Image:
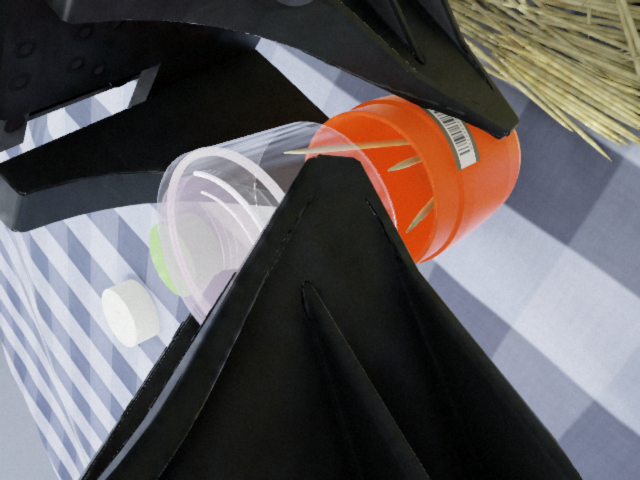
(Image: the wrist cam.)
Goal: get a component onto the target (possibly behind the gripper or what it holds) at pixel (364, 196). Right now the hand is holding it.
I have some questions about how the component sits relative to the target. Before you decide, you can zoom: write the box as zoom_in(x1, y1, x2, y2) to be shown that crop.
zoom_in(180, 30, 520, 370)
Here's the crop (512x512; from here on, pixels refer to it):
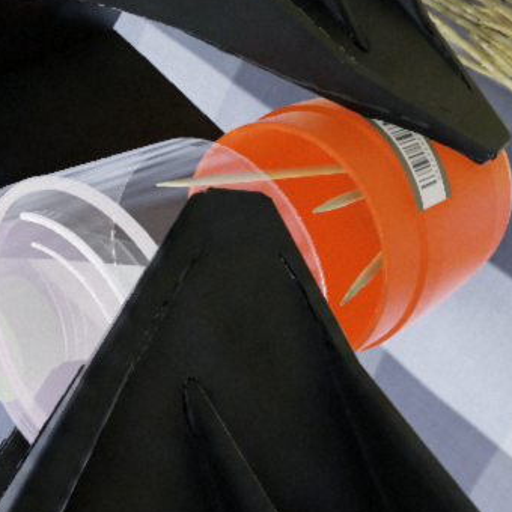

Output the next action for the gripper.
Shift the component 3.1 mm to the near side. Then guide it straight on.

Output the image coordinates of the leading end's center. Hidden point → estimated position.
(210, 281)

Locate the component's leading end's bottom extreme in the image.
(270, 412)

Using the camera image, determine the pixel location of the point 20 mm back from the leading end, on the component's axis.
(121, 324)

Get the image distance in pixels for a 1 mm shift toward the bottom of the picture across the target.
5.7

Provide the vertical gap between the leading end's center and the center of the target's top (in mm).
14.7

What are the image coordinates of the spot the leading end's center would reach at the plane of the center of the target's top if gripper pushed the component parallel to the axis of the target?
(266, 256)

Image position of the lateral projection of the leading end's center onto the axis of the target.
(221, 275)
